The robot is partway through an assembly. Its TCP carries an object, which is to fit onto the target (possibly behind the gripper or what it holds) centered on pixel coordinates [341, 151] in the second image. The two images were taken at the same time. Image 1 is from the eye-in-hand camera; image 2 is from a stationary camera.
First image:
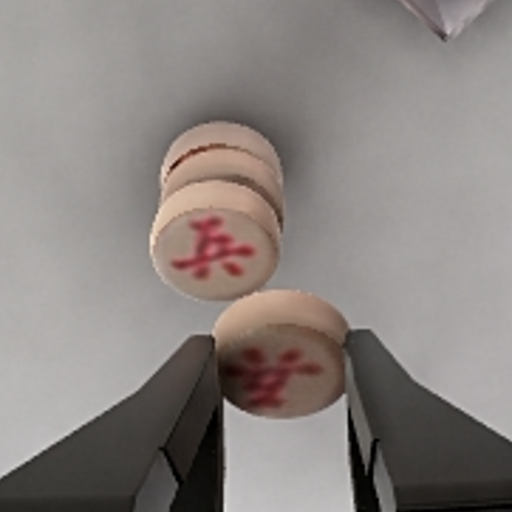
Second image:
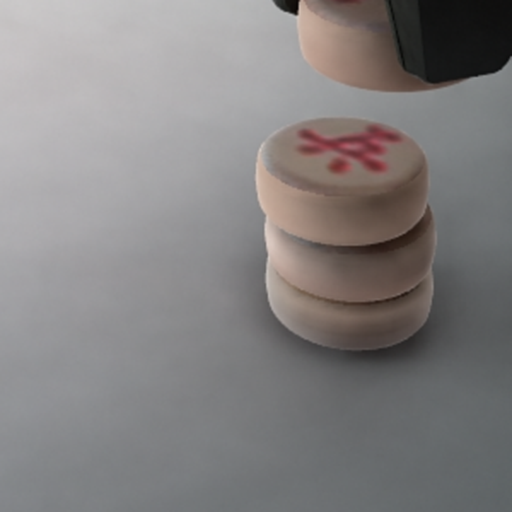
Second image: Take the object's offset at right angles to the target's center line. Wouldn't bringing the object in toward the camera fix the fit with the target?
No
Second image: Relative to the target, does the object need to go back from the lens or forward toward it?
Back from the lens, 11.2 mm.
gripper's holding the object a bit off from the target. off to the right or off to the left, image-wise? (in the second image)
to the right
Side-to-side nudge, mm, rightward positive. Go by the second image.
-7.5 mm
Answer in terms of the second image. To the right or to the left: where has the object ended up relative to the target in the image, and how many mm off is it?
To the right, 7.5 mm
